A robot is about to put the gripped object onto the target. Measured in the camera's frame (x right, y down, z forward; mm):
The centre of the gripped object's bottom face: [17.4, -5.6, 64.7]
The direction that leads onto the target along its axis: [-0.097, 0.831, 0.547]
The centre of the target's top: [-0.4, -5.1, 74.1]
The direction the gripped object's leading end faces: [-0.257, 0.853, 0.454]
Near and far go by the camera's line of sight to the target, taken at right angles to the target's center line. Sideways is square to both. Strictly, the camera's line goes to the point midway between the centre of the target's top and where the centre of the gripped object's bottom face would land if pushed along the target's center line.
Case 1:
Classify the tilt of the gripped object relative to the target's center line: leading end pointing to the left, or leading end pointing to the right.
Left
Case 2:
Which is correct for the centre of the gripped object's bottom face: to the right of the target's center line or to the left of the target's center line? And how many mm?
Right, 18 mm
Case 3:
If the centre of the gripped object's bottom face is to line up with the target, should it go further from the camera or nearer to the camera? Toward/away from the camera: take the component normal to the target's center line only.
Further
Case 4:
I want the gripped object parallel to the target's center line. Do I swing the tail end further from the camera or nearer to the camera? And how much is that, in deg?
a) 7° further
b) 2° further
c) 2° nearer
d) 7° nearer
d
